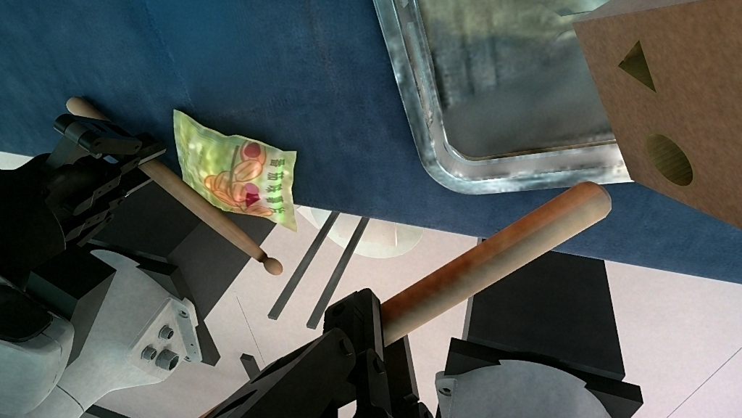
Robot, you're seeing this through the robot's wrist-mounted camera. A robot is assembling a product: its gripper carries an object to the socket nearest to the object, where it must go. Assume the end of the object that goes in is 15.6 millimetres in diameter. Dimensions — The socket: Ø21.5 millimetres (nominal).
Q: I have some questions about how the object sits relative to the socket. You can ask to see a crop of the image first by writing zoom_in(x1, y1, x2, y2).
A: zoom_in(402, 50, 742, 390)
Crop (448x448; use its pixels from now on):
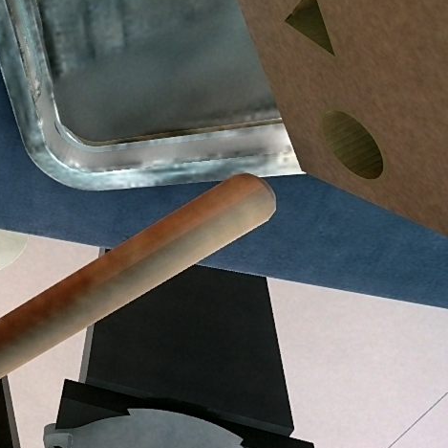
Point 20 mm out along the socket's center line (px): (280, 181)
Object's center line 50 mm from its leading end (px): (113, 280)
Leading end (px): (265, 188)
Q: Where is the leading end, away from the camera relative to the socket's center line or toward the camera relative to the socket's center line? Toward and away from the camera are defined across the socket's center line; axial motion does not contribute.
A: Away
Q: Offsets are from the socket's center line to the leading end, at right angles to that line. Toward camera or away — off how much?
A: 2.3 mm away from the camera.
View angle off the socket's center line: 64.8 deg
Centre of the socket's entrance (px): (351, 145)
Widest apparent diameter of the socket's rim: 82 px
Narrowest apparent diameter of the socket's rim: 40 px
